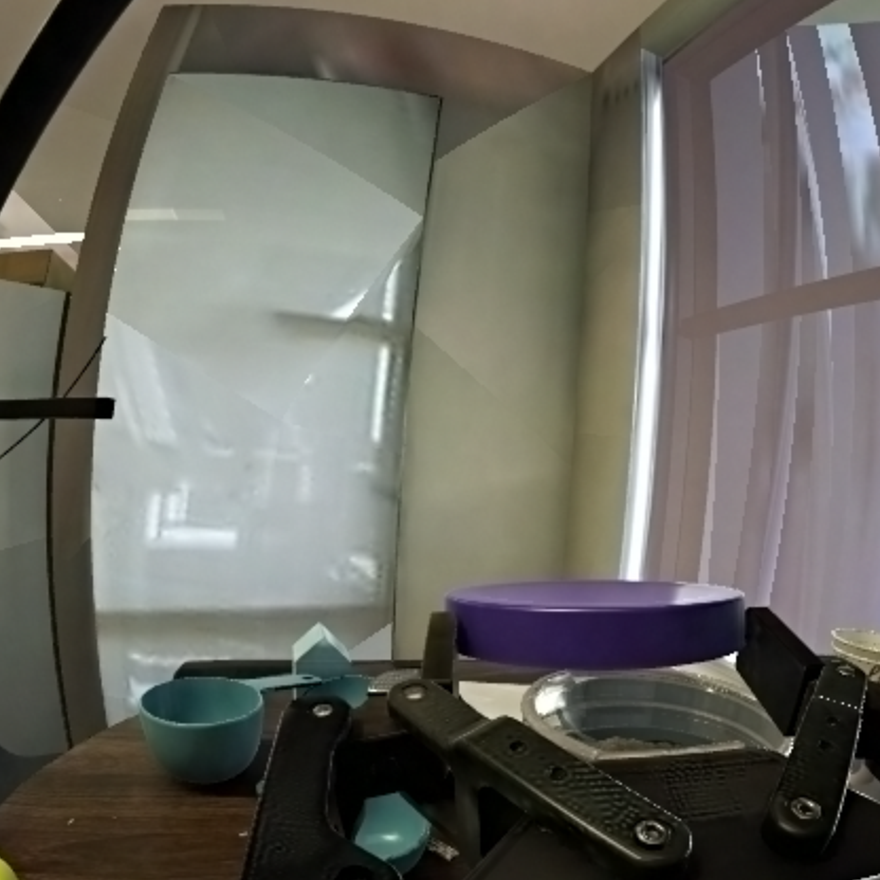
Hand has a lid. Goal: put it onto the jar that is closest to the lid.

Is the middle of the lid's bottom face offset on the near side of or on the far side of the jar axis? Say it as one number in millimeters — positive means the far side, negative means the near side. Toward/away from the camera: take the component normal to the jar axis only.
4.9

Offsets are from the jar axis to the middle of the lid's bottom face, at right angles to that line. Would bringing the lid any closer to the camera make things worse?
No

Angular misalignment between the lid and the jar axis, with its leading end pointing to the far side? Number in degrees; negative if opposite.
-4

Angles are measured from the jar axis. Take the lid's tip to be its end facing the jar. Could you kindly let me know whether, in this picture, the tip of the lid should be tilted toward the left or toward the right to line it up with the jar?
The tip should be tilted toward the left.

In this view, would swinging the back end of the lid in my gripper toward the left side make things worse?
Yes

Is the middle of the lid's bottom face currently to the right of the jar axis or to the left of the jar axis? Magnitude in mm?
left, 24.3 mm

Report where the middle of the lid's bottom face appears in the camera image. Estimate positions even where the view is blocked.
x=594, y=636

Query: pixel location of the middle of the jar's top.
x=662, y=705

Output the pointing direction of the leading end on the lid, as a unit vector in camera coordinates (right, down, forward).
[0.01, 1.00, 0.05]

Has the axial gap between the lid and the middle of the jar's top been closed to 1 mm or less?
no

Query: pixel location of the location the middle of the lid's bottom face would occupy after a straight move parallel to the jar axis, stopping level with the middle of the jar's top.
x=587, y=690
